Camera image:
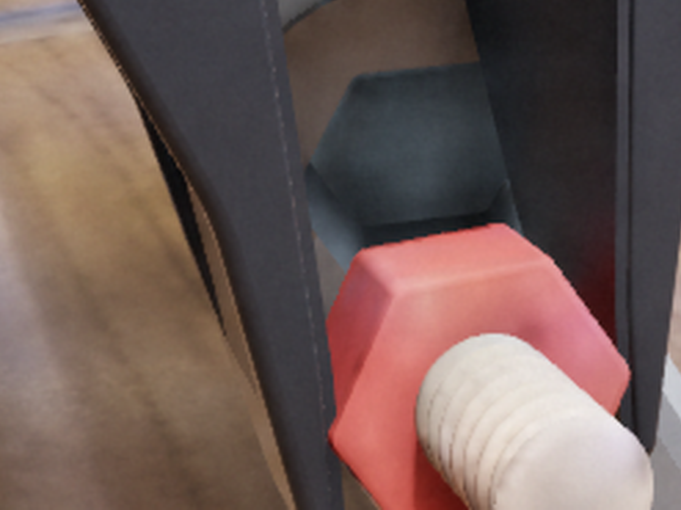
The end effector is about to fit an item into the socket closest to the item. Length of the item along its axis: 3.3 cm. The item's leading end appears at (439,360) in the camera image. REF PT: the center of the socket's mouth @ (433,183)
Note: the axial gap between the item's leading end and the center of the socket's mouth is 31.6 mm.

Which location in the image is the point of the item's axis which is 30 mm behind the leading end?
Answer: (563,487)
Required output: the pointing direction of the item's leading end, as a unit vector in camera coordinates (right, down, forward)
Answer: [-0.40, -0.08, 0.91]
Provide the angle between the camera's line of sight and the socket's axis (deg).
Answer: 22°
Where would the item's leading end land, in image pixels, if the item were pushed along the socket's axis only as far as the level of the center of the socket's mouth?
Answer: (409,216)
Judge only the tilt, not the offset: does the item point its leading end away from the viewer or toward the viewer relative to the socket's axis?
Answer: Away
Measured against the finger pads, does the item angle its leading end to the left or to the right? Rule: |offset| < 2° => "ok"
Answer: ok
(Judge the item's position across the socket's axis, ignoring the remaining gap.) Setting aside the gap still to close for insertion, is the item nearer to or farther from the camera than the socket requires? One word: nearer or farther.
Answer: farther
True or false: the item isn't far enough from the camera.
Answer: False
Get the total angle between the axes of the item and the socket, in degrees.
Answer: 14°
